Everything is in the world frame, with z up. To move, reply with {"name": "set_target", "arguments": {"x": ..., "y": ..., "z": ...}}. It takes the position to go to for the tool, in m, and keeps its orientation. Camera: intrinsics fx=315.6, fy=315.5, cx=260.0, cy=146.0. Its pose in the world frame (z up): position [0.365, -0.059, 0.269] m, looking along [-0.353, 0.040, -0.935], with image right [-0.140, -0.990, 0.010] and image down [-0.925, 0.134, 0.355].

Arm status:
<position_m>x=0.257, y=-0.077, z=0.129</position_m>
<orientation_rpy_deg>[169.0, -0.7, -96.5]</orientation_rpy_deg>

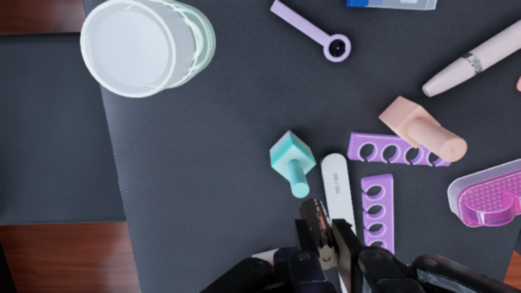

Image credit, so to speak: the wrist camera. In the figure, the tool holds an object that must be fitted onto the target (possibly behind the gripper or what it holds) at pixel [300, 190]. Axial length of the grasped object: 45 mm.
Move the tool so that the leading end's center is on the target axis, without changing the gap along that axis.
{"name": "set_target", "arguments": {"x": 0.257, "y": -0.073, "z": 0.129}}
